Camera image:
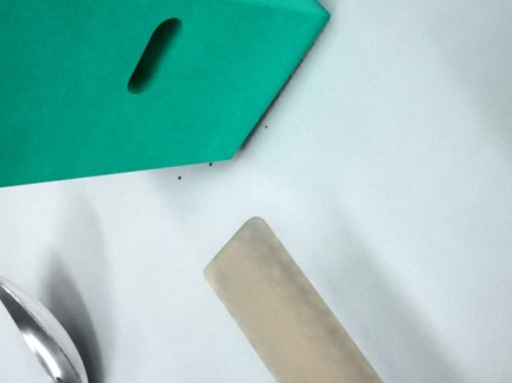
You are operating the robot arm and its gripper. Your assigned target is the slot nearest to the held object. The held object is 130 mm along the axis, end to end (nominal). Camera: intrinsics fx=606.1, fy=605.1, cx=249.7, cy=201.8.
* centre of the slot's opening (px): (155, 57)
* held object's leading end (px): (228, 242)
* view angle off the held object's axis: 74.9 deg
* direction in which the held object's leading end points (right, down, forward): [-0.57, -0.77, 0.29]
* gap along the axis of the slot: 29.3 mm
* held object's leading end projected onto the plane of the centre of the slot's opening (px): (127, 100)
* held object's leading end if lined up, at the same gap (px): (265, 202)

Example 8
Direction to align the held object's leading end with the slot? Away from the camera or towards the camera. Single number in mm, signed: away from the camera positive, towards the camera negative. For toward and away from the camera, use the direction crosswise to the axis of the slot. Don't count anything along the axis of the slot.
-4.6

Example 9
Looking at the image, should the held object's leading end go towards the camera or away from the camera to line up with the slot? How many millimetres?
4.6 mm towards

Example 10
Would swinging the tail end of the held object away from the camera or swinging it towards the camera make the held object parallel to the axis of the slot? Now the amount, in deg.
4.2 deg towards

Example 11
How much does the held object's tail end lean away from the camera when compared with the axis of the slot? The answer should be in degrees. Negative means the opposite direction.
4.2
